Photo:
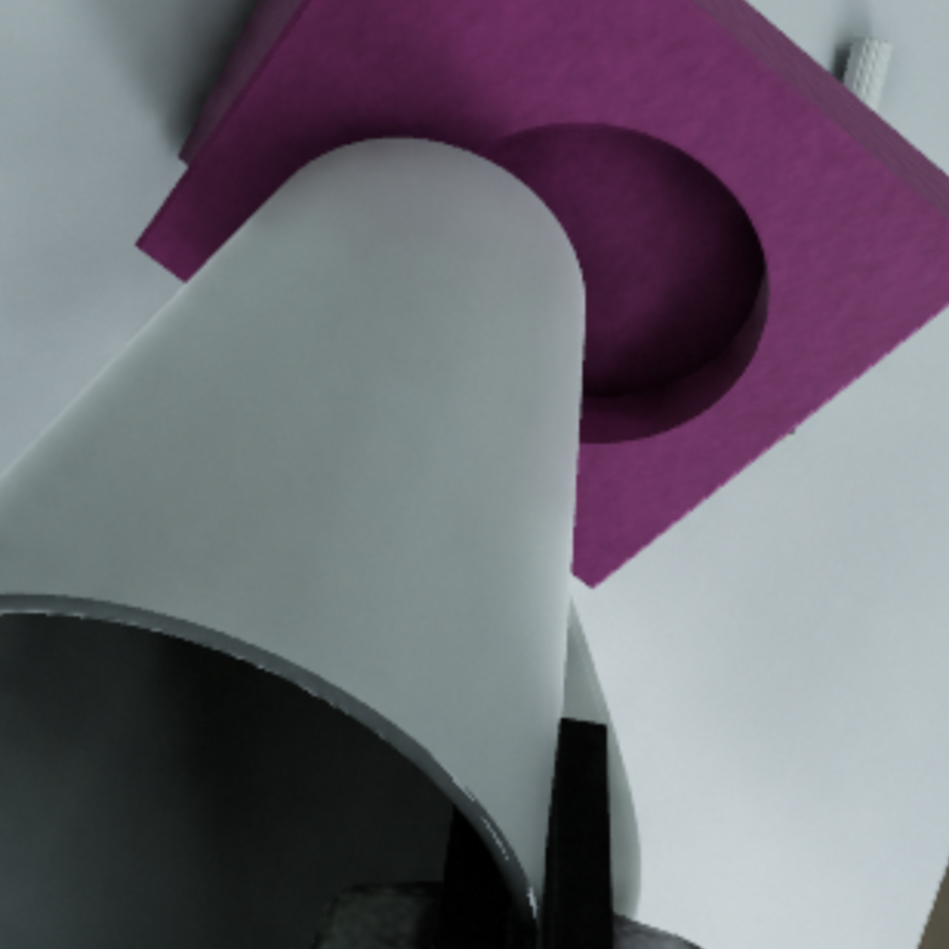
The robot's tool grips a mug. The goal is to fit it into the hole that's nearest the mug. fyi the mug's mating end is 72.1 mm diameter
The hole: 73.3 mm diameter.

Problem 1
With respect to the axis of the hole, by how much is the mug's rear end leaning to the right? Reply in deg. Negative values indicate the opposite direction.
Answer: +1
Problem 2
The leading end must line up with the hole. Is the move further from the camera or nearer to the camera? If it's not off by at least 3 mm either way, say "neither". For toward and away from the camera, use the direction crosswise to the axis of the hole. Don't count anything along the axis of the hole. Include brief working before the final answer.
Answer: Leading end at (415, 294), hole at (582, 294)
Gap along the axis ≈ 4.5 mm
Pushed straight in, it lands at (420, 284)
Its miss has a component of 45.4 px further from the camera
Scale that way ≈ 4.23 px/mm
Offset = 45.4 / 4.23 = 10.7 mm
=> Nearer
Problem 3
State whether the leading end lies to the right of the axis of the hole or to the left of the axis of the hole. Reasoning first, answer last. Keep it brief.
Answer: Leading end at (415, 294), hole at (582, 294)
Gap along the axis ≈ 4.5 mm
Pushed straight in, it lands at (420, 284)
Its miss has a component of 155.1 px to the left
Scale that way ≈ 4.85 px/mm
Offset = 155.1 / 4.85 = 32.0 mm
=> Left
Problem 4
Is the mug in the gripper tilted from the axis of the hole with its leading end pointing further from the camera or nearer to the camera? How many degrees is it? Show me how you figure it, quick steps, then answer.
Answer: If it were straight, the mug would be seen about 31° from end-on
It's seen about 33° from end-on
Its rear end leans 33 - 31 = 2° further from the camera, so its leading end points nearer to the camera
=> 2° nearer
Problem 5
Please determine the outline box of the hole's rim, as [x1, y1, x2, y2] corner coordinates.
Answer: [407, 123, 769, 443]
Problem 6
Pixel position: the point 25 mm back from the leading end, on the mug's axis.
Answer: (385, 361)
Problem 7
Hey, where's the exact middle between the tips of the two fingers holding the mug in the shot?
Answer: (533, 772)
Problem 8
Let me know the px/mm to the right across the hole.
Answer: 4.9
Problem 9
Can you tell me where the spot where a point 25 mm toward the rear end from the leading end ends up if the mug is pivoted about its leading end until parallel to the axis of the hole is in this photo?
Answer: (384, 356)
